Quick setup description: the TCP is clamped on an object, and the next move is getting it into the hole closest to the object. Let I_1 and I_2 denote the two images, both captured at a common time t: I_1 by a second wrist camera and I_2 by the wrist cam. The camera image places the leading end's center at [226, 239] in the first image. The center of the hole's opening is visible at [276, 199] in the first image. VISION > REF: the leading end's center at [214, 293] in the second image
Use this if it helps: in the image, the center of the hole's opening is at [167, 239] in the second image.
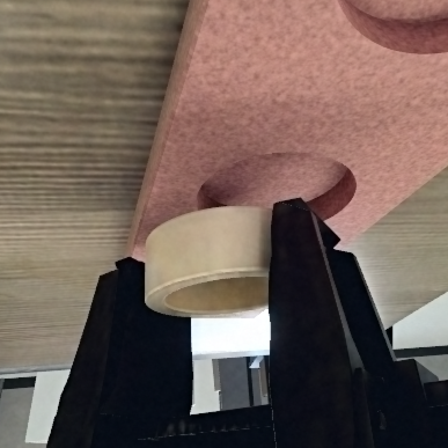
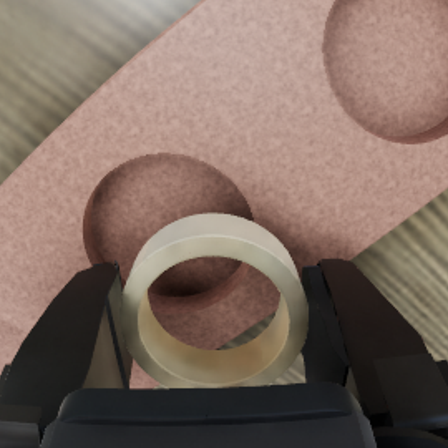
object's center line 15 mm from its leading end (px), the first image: [231, 297]
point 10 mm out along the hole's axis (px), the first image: [281, 232]
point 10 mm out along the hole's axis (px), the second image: [163, 256]
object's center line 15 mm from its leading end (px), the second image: [213, 326]
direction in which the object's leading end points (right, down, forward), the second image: [0.02, -0.33, 0.94]
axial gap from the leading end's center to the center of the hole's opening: 12 mm
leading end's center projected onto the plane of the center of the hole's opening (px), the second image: [215, 270]
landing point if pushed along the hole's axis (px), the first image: [223, 201]

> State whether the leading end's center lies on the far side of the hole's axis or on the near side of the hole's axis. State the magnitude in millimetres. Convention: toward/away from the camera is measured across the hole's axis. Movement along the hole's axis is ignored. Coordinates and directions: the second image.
far side, 7 mm

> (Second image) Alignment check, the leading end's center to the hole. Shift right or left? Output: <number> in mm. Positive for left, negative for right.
+13

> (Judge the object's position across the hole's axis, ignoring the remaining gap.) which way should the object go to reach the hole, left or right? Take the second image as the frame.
left

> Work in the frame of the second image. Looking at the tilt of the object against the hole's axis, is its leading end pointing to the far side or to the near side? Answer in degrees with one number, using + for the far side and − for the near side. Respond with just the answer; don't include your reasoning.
+3

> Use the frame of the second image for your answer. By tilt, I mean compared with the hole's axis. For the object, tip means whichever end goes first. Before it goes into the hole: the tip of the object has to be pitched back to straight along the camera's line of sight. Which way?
Toward the lens

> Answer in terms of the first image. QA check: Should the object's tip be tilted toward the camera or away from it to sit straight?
The tip should be tilted 3° away from the camera.

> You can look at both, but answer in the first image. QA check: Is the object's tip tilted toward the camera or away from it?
The tip is tilted 3° toward the camera.
